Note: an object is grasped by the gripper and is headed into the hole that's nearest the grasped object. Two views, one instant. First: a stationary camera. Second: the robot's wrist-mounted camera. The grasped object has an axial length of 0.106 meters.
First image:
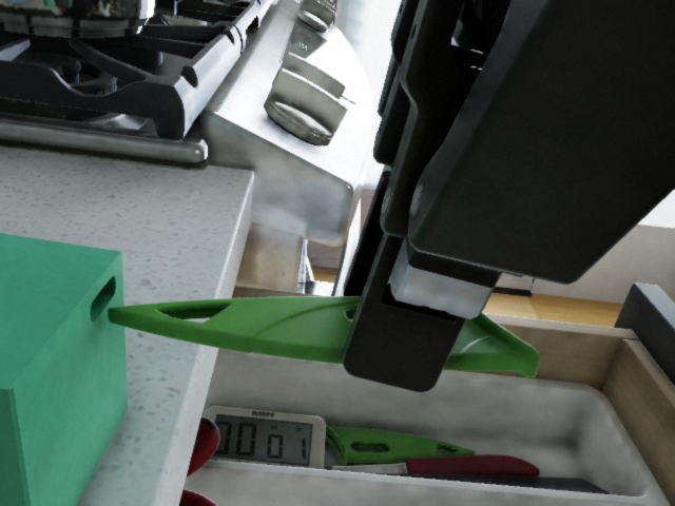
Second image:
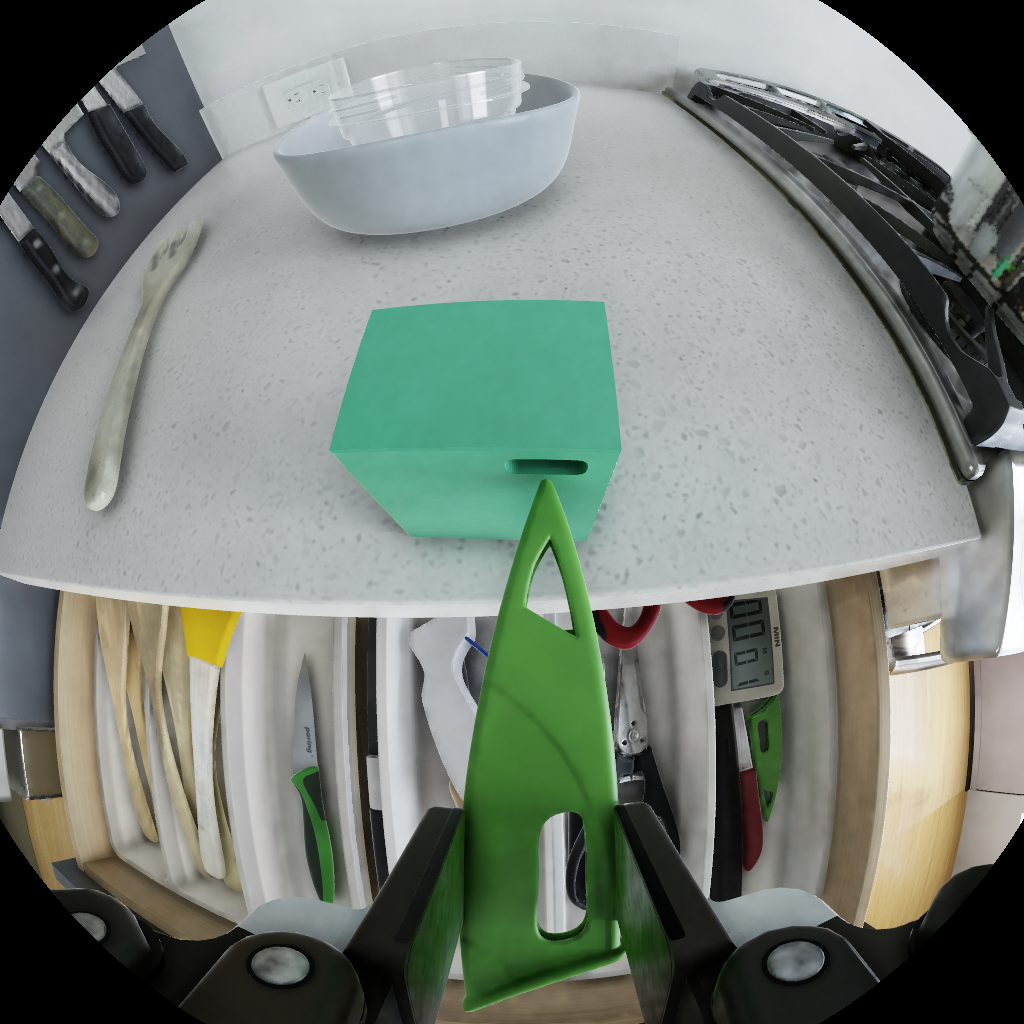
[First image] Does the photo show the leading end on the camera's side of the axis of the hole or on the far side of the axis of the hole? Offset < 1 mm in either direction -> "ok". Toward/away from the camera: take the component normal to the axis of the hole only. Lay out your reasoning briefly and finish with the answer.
The first image: leading end at (109, 315), hole at (103, 298)
The second image: leading end at (546, 484), hole at (546, 467)
Let g be the gap along the axis, d the offset away from the first image's camera, and s the offset downward in the first image
s ≈ 3.9 mm
In the first image it looks 2.2 mm out along the axis: 0.94 g + 0.34 d = 2.2
In the second image it looks 0.1 mm across the axis (right is positive): 0.8 d - 0.6 s = 0.1
Solving: g = 1.2 mm, d = 3.0 mm
Final answer: far side
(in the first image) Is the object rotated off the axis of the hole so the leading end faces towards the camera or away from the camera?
away
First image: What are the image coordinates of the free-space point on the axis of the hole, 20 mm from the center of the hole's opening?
(182, 310)
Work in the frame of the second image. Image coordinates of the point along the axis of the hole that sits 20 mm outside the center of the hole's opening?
(544, 572)
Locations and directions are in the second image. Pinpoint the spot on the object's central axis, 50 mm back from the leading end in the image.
(536, 753)
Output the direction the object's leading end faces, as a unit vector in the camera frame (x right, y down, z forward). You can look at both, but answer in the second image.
[0.06, -0.90, 0.44]
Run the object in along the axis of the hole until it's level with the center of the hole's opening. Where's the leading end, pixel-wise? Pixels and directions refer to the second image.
(546, 478)
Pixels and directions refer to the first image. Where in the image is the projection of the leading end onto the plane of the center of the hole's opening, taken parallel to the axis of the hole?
(104, 314)
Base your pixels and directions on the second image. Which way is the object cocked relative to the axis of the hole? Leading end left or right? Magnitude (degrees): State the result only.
0 deg
